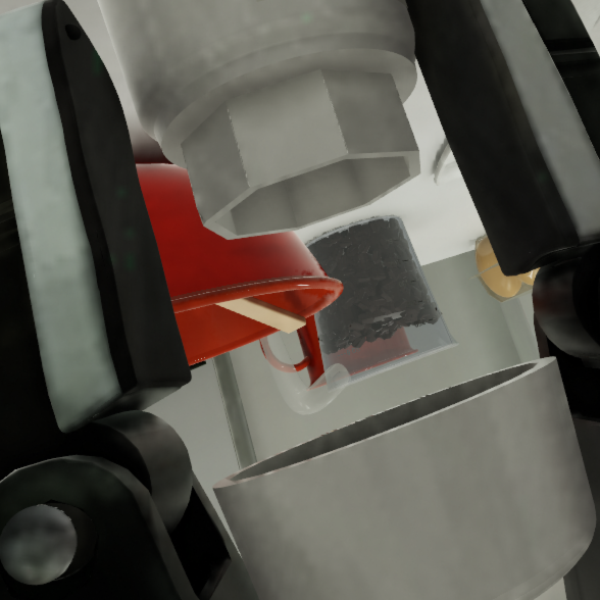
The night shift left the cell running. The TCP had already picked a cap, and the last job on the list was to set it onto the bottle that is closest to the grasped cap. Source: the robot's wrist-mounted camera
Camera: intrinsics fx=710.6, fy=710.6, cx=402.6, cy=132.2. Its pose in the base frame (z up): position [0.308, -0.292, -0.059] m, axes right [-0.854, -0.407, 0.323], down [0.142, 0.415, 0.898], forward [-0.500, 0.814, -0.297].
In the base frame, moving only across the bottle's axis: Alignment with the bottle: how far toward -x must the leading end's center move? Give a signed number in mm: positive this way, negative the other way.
5.3
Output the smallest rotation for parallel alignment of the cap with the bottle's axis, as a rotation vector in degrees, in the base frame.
[0, 0, 0]
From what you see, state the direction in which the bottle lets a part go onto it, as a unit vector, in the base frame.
[0.00, 0.00, -1.00]
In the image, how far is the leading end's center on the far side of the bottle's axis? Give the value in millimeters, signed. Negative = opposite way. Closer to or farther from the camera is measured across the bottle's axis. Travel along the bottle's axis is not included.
-13.6
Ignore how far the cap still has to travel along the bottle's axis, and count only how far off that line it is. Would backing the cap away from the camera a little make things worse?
No
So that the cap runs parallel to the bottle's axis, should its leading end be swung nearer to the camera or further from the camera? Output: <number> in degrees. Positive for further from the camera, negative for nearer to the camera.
0
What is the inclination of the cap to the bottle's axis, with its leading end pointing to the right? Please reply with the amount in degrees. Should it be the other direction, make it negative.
0
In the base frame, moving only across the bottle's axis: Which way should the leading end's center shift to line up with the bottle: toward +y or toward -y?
+y
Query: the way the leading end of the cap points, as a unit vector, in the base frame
[0.01, 0.00, -1.00]
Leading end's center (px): (388, 418)
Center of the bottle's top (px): (319, 197)
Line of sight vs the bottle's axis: 75°
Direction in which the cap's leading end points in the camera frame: [-0.33, -0.90, 0.30]
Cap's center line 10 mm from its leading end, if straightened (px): (423, 532)
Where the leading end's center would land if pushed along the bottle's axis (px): (309, 166)
